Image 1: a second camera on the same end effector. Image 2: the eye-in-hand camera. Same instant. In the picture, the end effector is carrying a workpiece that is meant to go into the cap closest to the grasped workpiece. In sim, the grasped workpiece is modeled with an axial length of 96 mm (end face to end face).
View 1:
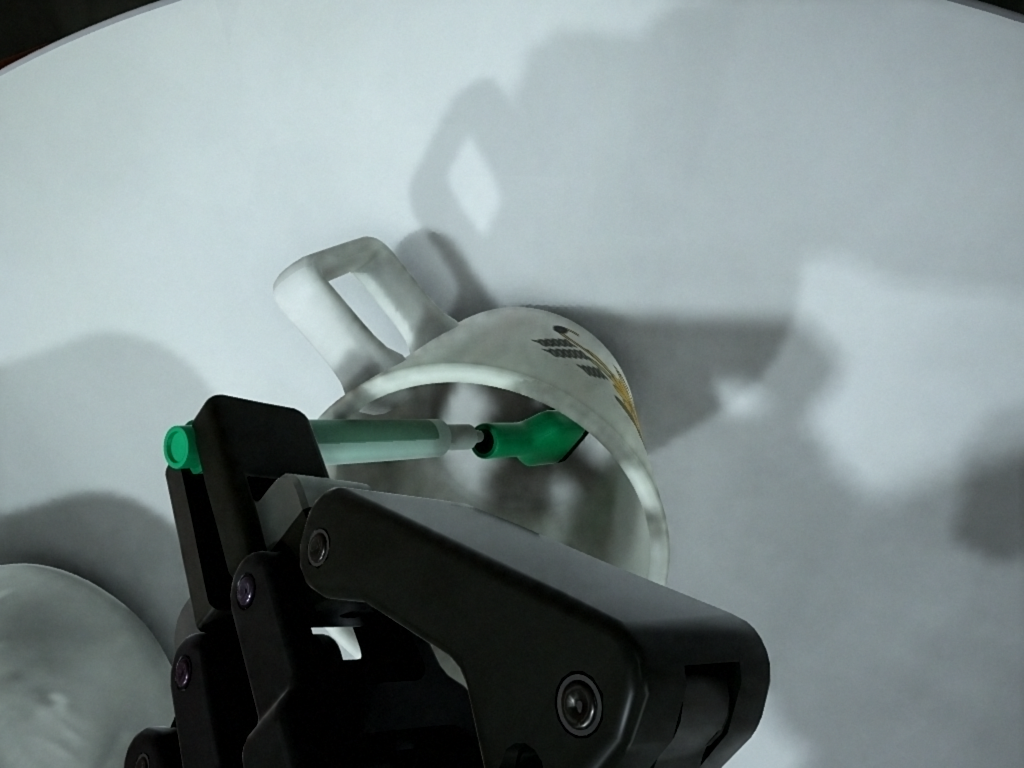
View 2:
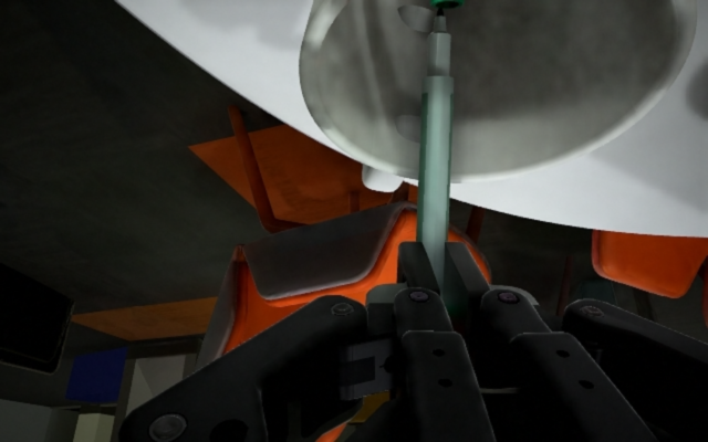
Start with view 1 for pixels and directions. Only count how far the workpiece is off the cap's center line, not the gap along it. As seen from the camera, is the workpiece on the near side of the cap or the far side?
near
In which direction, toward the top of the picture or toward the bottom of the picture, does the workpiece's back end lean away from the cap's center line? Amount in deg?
up, 1°
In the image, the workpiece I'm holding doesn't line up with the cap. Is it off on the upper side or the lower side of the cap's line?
upper
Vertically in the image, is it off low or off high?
High
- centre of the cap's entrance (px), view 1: (483,441)
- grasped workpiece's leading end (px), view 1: (485,436)
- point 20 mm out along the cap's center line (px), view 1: (437,443)
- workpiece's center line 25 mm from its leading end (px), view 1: (427,438)
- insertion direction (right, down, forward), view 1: [0.57, 0.02, 0.82]
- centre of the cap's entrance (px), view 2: (447,4)
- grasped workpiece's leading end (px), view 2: (440,7)
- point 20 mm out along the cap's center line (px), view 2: (445,71)
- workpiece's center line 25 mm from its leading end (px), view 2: (437,90)
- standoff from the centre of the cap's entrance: 1 mm
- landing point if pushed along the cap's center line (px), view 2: (440,4)
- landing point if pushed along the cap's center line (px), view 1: (487,436)
